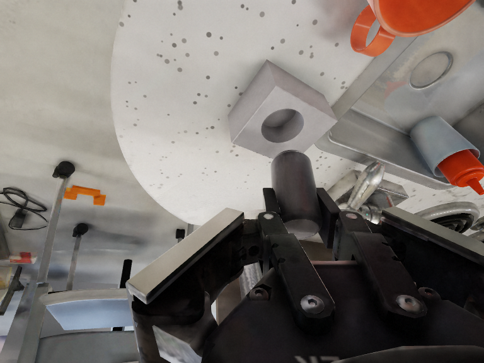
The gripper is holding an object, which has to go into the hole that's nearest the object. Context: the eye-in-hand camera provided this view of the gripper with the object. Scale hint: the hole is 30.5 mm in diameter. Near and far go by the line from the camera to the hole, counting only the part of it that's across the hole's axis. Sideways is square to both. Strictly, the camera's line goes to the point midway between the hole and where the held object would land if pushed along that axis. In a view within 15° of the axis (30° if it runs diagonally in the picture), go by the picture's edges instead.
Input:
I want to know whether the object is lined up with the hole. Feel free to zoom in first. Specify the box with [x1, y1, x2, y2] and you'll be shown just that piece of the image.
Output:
[180, 50, 360, 230]
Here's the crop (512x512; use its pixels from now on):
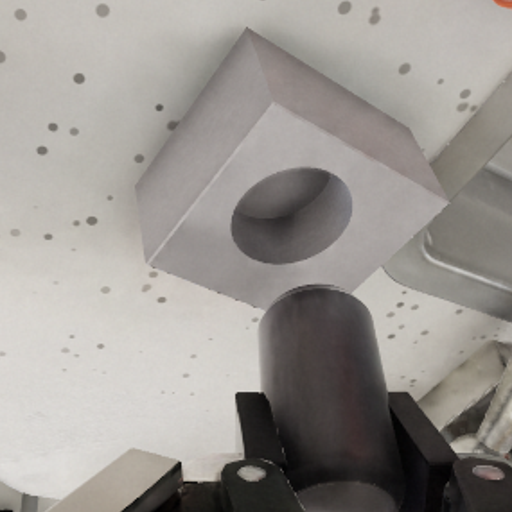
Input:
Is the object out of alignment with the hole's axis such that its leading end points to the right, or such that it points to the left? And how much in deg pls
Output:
right, 7°
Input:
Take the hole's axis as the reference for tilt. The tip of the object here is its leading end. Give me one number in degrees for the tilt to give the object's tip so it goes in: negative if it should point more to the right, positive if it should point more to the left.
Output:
+7°
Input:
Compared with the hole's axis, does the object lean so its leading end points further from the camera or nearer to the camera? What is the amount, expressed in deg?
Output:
further, 6°
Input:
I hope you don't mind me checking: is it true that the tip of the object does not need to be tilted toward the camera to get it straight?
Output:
No
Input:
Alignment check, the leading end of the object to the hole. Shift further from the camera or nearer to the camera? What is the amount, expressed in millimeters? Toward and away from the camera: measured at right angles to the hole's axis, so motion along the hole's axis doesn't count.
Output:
nearer, 14.8 mm
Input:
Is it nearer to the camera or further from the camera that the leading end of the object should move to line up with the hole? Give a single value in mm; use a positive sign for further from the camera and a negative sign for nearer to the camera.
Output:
-14.8
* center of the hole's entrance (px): [291, 218]
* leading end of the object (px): [313, 319]
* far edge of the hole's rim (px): [304, 259]
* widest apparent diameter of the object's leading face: 103 px
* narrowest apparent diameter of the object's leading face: 71 px
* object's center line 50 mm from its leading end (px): [335, 493]
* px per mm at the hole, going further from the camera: 3.0
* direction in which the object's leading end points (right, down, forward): [0.03, -0.75, 0.66]
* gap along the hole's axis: 20.8 mm
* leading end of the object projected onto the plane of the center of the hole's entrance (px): [294, 261]
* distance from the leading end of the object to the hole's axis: 15.0 mm
